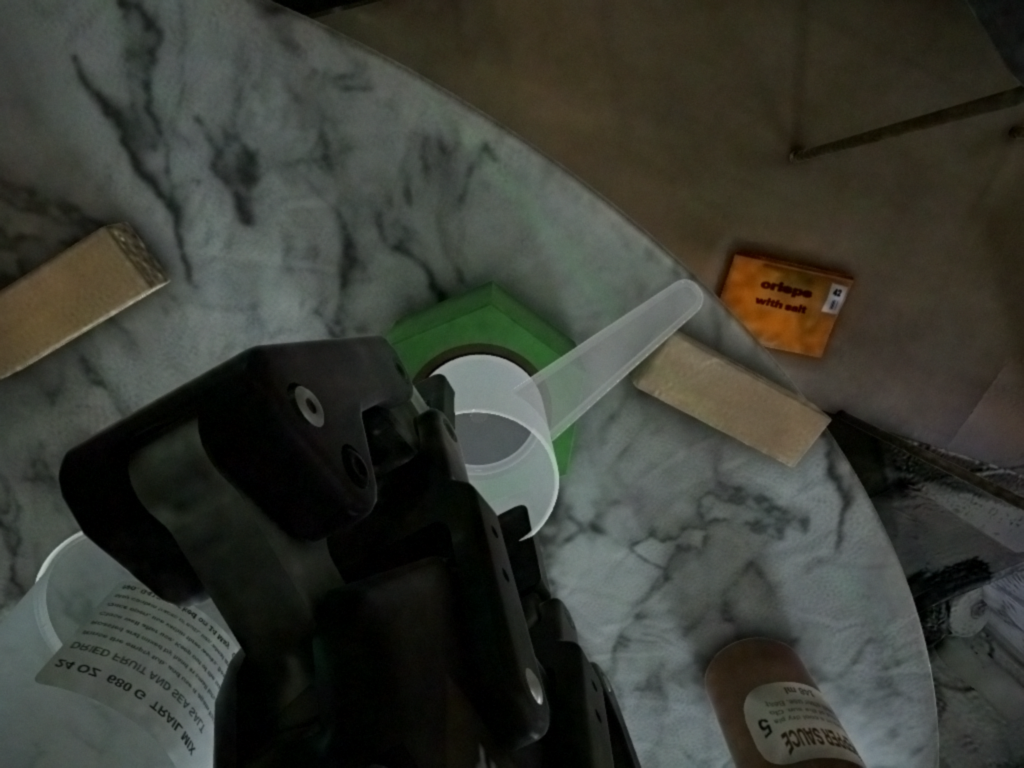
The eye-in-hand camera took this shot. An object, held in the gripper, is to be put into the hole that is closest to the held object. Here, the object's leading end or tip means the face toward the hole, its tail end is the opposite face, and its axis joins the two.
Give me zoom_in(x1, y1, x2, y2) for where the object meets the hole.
zoom_in(340, 270, 620, 550)
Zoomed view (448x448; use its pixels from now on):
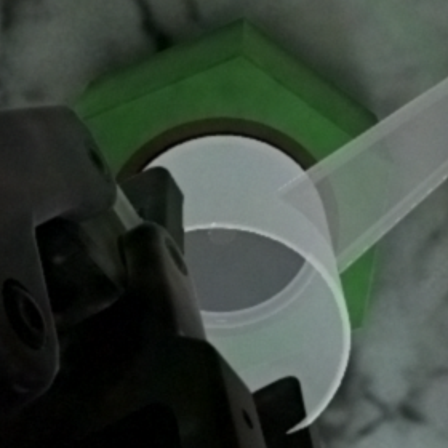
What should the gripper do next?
Shift the object 1.9 mm away from the camera. Then slide it straight in.
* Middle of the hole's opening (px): [220, 232]
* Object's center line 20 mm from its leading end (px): [219, 273]
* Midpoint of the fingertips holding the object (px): [191, 307]
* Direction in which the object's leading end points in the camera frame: [-0.03, -0.37, 0.93]
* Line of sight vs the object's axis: 25 degrees
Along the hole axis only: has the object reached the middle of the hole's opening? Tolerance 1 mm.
No
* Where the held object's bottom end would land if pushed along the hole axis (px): [222, 224]
